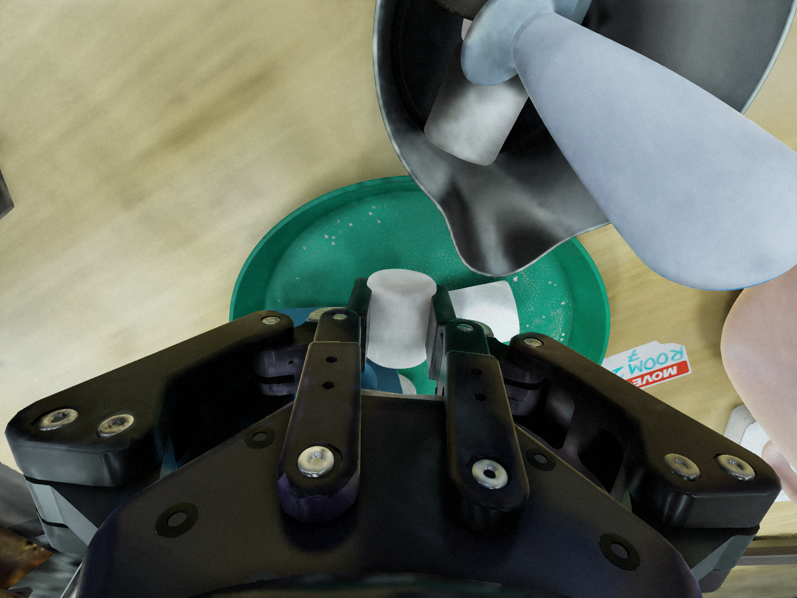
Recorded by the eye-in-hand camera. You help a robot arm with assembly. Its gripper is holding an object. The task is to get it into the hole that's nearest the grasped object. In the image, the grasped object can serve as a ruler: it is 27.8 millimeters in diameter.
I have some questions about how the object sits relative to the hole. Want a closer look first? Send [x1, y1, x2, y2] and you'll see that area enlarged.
[250, 150, 590, 490]
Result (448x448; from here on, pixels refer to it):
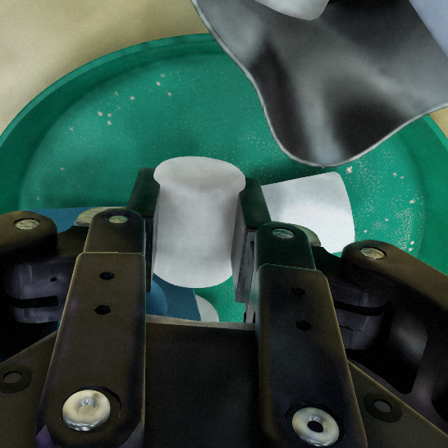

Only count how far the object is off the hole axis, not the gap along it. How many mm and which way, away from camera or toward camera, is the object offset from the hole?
14 mm away from the camera.

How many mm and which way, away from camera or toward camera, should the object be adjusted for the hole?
14 mm toward the camera.

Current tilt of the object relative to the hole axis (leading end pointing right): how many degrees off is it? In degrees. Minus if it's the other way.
-1

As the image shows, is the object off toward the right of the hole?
Yes

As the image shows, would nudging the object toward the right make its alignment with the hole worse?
Yes

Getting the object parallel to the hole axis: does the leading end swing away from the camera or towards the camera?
away

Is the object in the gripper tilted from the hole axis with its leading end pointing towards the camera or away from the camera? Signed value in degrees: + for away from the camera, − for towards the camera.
-9

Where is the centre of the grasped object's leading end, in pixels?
(191,265)

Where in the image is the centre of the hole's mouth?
(114,306)

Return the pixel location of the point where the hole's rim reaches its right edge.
(167,307)

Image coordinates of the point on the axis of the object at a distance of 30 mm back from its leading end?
(199,178)

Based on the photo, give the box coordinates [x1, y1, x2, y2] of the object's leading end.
[148, 242, 234, 290]

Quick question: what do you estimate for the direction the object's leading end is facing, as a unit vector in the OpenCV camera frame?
[-0.08, 0.90, 0.42]

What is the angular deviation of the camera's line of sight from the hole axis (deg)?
43 degrees

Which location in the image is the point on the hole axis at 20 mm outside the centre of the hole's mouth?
(113,254)

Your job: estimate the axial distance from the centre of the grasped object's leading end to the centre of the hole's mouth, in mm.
4 mm

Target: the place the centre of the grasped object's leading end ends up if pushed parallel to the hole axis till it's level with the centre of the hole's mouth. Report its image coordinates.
(190,274)
